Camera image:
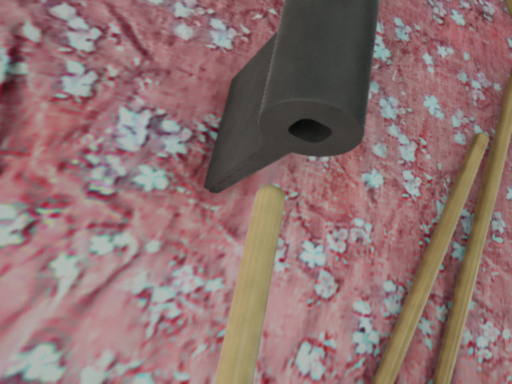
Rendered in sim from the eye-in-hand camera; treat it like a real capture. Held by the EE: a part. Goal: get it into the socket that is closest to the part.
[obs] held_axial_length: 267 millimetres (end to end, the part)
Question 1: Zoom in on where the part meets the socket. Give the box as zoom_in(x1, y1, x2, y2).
zoom_in(130, 50, 400, 320)
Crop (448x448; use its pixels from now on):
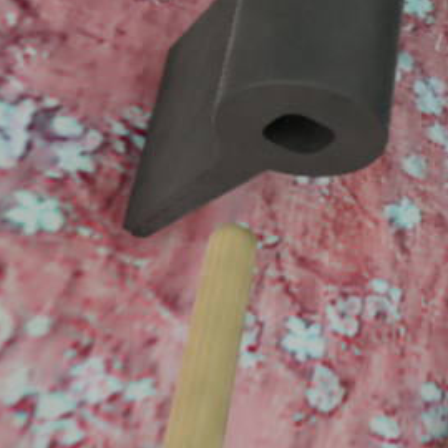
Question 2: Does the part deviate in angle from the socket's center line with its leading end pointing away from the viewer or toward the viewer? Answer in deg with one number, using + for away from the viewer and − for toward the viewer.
8
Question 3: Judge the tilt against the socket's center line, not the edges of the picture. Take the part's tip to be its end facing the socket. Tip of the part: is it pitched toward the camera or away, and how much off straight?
Away, 8°
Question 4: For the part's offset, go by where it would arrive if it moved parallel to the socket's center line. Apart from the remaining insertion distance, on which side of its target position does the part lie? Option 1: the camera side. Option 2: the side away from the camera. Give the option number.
2
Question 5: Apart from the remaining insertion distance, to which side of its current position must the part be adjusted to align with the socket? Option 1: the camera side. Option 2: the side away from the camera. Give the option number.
1
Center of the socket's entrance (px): [298, 134]
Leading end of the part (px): [236, 229]
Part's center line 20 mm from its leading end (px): [211, 351]
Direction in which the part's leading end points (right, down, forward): [0.18, -0.84, 0.52]
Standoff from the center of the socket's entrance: 16.5 mm
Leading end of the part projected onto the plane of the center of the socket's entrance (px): [254, 135]
